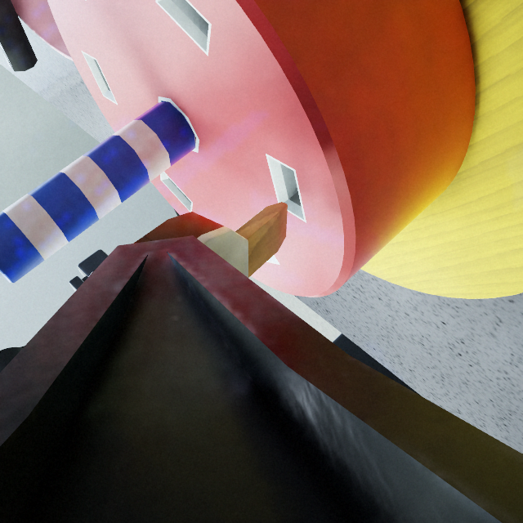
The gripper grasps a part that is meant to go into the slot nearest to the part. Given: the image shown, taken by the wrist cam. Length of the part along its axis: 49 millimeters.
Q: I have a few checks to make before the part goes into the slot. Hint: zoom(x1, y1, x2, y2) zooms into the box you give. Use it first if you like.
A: zoom(180, 90, 400, 310)
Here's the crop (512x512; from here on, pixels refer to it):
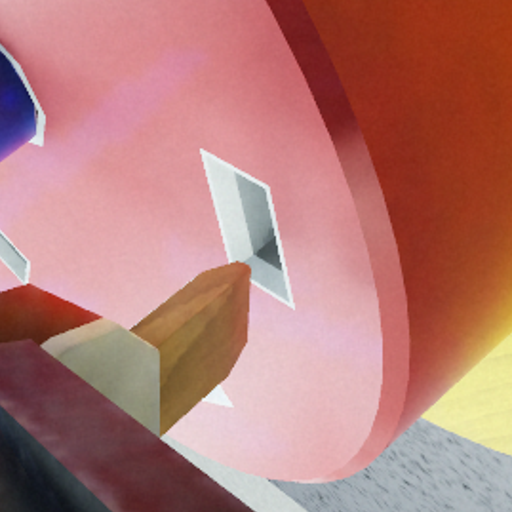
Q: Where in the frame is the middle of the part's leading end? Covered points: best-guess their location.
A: (243, 300)
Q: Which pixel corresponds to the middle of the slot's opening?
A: (248, 230)
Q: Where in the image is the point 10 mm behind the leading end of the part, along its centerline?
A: (167, 365)
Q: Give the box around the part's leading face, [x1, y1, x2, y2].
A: [231, 255, 255, 344]
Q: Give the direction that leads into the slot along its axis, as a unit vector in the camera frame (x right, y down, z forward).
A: [0.72, -0.61, 0.32]
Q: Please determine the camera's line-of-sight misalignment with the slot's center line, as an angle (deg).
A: 65 degrees
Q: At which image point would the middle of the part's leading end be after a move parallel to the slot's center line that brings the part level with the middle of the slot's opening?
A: (298, 255)
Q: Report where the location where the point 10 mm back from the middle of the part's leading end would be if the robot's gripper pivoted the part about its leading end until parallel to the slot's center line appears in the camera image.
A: (149, 379)
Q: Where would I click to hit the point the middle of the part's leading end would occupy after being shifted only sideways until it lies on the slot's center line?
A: (194, 274)
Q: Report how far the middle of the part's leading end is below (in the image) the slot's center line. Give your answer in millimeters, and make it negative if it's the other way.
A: +4.1
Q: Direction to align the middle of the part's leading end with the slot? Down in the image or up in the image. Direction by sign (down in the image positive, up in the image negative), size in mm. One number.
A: -4.1
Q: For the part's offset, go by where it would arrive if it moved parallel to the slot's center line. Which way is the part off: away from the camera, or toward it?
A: toward
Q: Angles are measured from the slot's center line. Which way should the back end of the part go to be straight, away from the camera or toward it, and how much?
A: Away from the camera, 20 degrees.
